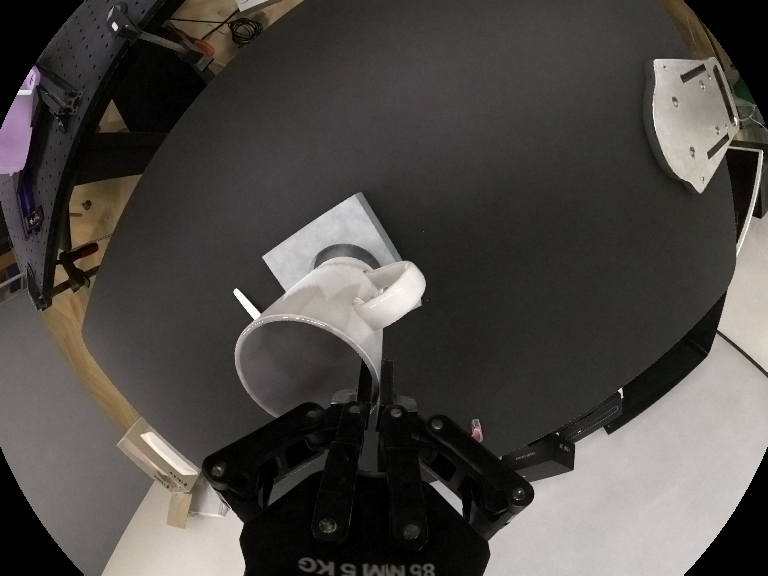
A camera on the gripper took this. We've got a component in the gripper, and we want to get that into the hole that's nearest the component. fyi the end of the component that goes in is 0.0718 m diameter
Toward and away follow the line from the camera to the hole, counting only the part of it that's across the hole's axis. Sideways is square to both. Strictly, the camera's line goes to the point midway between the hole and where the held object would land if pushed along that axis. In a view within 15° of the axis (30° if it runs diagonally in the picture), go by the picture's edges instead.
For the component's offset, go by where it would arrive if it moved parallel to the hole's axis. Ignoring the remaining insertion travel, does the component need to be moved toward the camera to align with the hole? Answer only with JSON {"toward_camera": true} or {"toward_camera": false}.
{"toward_camera": true}

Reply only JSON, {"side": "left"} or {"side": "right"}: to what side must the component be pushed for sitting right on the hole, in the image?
{"side": "left"}
